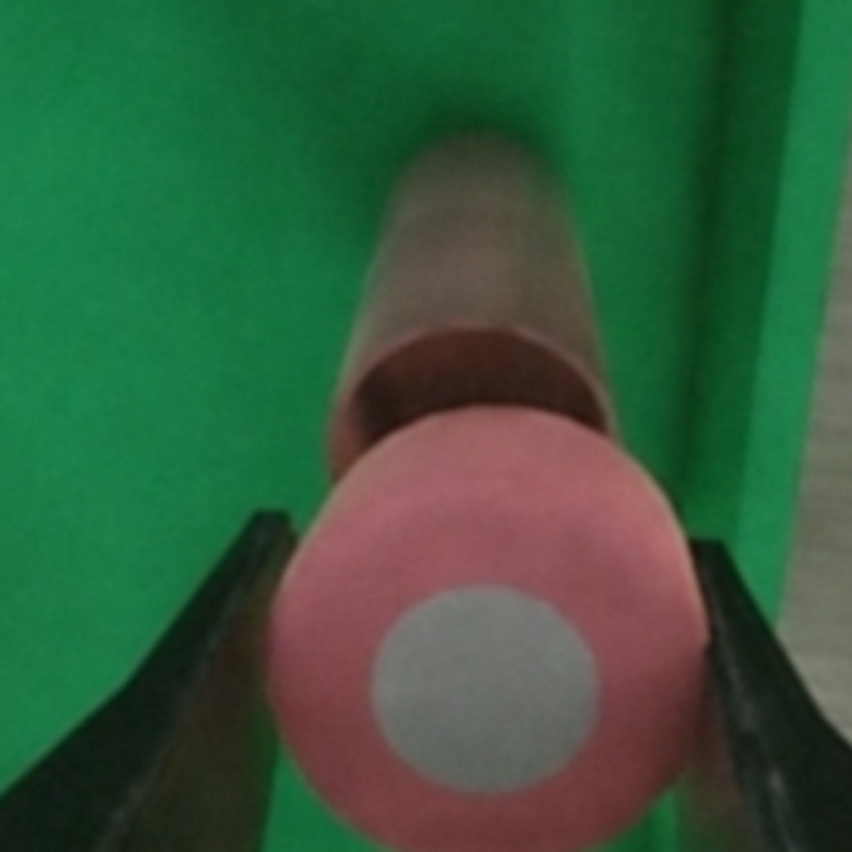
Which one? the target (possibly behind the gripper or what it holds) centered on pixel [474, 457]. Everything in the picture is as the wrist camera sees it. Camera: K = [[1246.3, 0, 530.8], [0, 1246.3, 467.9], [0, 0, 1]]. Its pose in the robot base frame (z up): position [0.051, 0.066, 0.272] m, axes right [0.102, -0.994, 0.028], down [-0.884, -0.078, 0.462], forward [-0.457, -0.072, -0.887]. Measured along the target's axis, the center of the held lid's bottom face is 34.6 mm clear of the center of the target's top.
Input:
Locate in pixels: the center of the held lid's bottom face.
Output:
(498, 593)

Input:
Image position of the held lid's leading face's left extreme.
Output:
(306, 588)

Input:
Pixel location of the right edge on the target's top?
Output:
(622, 458)

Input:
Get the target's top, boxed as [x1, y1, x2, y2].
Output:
[324, 317, 621, 582]

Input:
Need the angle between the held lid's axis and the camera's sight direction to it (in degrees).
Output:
22

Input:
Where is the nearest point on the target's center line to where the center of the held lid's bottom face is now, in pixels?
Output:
(470, 593)

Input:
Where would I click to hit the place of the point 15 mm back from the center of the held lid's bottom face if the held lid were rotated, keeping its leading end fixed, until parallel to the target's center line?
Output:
(499, 673)

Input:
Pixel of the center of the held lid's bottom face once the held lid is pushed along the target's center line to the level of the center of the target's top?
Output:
(497, 457)

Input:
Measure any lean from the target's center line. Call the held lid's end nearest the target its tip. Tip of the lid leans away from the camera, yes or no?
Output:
Yes

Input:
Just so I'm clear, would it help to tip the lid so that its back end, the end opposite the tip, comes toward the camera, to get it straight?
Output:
No

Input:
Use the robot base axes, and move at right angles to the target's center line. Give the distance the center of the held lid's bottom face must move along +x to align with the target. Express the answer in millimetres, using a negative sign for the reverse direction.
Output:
0

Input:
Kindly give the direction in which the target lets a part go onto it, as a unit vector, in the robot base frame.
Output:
[0.00, 0.00, -1.00]

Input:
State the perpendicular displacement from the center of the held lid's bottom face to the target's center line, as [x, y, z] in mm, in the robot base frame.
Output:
[-0.2, 3.2, 0.0]

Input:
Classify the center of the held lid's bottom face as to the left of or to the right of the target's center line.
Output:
right

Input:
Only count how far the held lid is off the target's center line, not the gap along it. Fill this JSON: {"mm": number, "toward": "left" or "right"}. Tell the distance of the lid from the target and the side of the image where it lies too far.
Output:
{"mm": 3, "toward": "right"}

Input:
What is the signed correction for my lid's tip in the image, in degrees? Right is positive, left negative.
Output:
-3°

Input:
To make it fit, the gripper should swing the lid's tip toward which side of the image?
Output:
Left

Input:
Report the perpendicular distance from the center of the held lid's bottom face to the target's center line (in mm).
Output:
3
